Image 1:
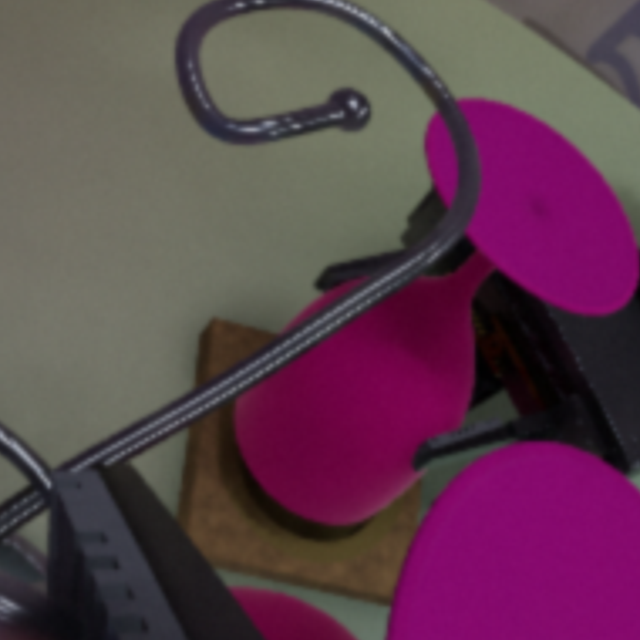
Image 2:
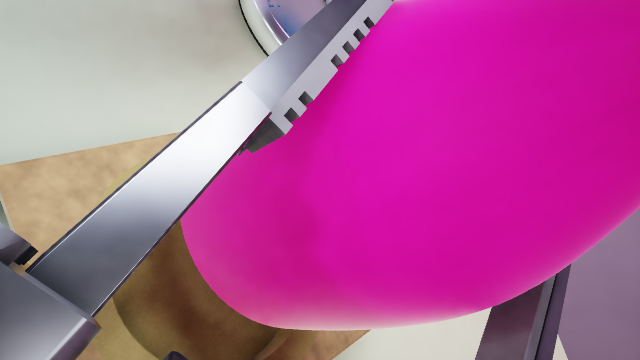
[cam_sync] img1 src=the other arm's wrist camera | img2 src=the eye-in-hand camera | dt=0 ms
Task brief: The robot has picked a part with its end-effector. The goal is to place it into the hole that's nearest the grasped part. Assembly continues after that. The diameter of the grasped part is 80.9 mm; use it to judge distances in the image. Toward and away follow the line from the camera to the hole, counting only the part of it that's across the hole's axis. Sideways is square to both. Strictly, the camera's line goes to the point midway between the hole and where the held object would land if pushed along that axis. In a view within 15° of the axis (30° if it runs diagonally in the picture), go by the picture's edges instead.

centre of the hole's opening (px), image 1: [316, 455]
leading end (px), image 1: [321, 435]
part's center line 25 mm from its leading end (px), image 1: [345, 409]
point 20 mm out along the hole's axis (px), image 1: [334, 444]
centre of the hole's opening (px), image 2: [223, 260]
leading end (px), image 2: [294, 205]
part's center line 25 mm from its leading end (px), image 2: [340, 188]
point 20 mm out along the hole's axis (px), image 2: [242, 247]
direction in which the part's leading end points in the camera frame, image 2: [-0.59, 0.25, 0.76]
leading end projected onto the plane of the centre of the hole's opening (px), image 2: [249, 237]
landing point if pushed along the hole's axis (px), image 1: [287, 457]
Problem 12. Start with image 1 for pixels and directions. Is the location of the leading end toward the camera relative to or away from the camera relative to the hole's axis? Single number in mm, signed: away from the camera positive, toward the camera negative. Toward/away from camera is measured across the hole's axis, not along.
-14.3
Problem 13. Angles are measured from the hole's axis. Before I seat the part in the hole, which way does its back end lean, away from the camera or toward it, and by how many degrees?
Away from the camera, by 6 degrees.
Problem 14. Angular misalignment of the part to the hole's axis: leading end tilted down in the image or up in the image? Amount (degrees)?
down, 7°
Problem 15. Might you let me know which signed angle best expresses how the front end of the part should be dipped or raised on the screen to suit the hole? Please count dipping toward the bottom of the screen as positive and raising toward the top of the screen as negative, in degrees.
-7°
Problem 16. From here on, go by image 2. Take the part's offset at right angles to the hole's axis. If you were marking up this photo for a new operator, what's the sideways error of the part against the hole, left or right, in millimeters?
Right, 10.5 mm
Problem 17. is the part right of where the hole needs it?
yes
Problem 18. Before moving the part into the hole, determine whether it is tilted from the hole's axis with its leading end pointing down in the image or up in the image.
up
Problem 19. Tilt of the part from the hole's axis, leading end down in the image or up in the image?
up
